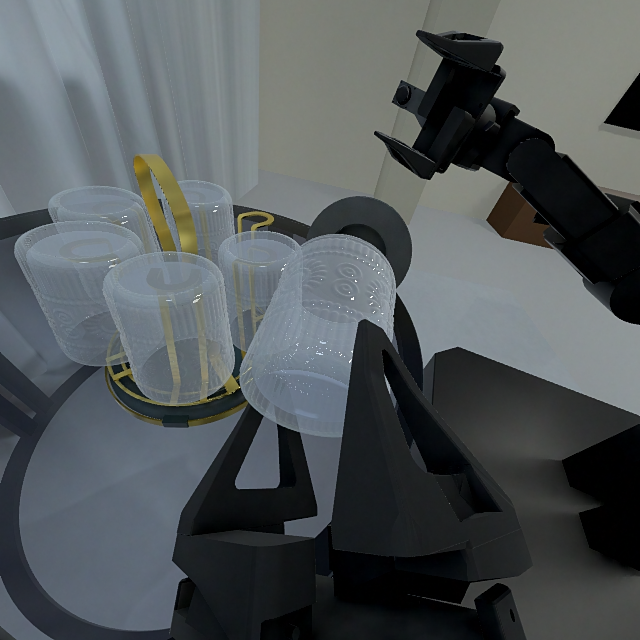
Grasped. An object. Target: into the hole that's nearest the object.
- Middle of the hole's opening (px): (355, 255)
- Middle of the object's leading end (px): (338, 285)
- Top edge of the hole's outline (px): (357, 223)
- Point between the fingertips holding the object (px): (315, 353)
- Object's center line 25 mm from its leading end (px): (333, 307)
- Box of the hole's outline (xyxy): [326, 223, 386, 283]
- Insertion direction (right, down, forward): [0.24, -0.39, 0.89]
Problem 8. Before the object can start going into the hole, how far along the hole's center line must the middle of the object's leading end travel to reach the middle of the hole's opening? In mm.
Unclear from nearly end-on: about 175 to 214 mm. A side view would help.
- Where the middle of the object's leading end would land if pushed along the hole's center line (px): (363, 246)
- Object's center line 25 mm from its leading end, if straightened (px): (331, 296)
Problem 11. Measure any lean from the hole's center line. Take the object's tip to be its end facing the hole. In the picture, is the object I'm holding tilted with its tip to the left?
Yes
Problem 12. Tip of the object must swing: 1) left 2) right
2
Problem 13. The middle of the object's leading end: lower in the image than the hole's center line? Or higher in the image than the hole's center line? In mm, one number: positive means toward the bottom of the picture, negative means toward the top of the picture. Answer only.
-12
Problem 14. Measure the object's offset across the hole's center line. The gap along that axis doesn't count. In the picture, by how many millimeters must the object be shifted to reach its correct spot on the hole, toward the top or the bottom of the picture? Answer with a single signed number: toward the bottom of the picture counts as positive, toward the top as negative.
+12 mm
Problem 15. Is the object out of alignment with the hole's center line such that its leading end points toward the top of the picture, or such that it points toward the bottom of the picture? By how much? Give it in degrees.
19 degrees up
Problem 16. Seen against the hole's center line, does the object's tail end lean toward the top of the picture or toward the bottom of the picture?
Down
